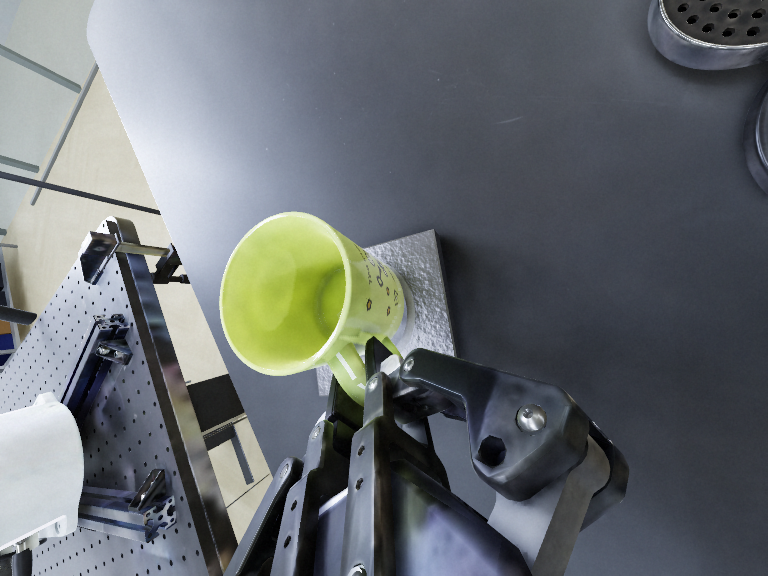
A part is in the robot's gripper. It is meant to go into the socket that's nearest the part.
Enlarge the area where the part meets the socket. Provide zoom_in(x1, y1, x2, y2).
zoom_in(210, 150, 430, 370)
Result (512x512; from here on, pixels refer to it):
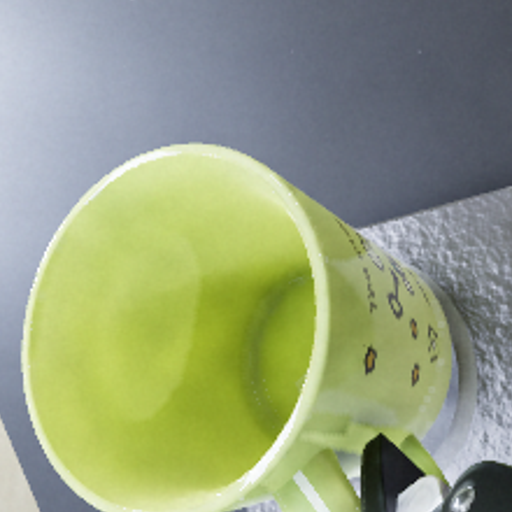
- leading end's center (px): [345, 359]
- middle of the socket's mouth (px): [353, 378]
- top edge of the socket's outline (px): [344, 270]
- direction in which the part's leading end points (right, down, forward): [0.35, 0.14, 0.93]
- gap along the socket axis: 7.6 mm
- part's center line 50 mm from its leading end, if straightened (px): [264, 364]
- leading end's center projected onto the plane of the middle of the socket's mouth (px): [354, 359]

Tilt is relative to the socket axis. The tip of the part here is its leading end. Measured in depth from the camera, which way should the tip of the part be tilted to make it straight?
Toward the camera

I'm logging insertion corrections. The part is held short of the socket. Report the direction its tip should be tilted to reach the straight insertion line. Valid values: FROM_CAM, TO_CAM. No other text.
TO_CAM

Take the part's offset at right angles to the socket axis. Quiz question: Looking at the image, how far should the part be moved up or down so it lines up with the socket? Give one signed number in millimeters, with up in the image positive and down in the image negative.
-7.4 mm

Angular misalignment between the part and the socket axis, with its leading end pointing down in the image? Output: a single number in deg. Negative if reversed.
6

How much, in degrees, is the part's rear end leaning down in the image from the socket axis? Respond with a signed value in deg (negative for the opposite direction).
-6

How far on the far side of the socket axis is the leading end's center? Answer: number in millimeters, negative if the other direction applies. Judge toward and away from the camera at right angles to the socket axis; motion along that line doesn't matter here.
-1.4
